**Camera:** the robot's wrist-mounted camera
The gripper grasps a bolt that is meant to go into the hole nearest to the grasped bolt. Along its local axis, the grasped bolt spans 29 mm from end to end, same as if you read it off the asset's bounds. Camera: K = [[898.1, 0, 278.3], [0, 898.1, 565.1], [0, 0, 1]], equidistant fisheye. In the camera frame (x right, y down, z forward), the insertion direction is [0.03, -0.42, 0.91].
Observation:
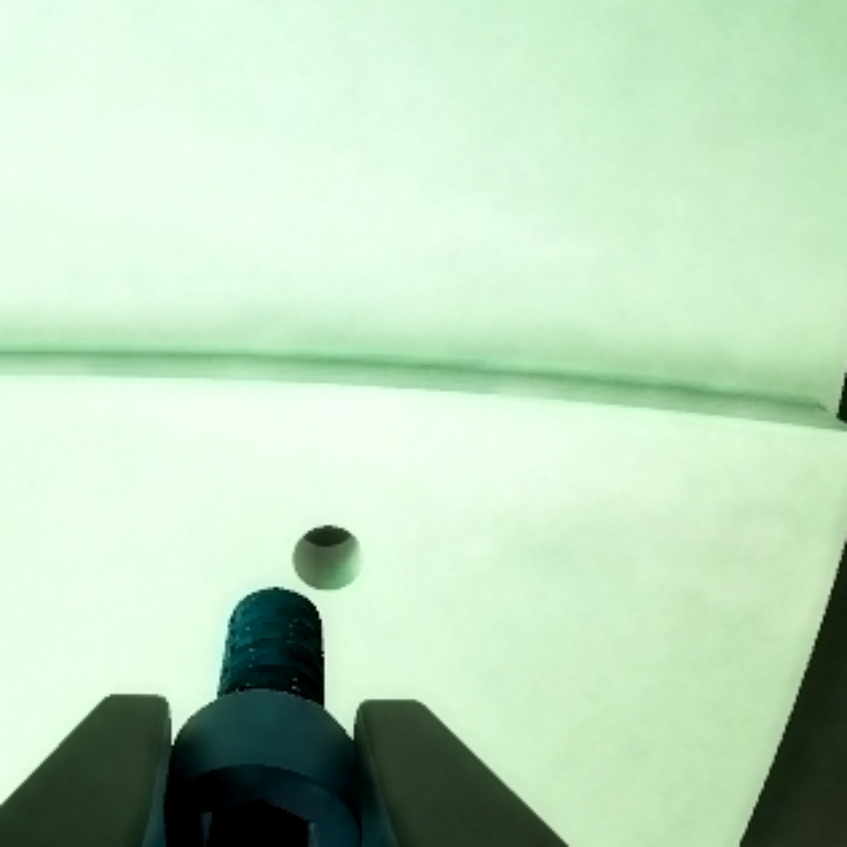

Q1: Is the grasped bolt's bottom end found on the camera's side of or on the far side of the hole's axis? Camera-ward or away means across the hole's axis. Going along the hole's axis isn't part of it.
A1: Camera's side
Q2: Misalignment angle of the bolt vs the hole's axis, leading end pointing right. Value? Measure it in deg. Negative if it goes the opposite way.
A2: 1
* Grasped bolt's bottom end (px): (275, 625)
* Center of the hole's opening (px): (328, 559)
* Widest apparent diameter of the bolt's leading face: 94 px
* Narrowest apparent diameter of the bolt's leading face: 82 px
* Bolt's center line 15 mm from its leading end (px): (266, 724)
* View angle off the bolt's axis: 29 degrees
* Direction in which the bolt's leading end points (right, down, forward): [0.04, -0.43, 0.90]
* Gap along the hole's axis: 35.0 mm
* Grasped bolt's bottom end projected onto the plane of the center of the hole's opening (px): (284, 488)
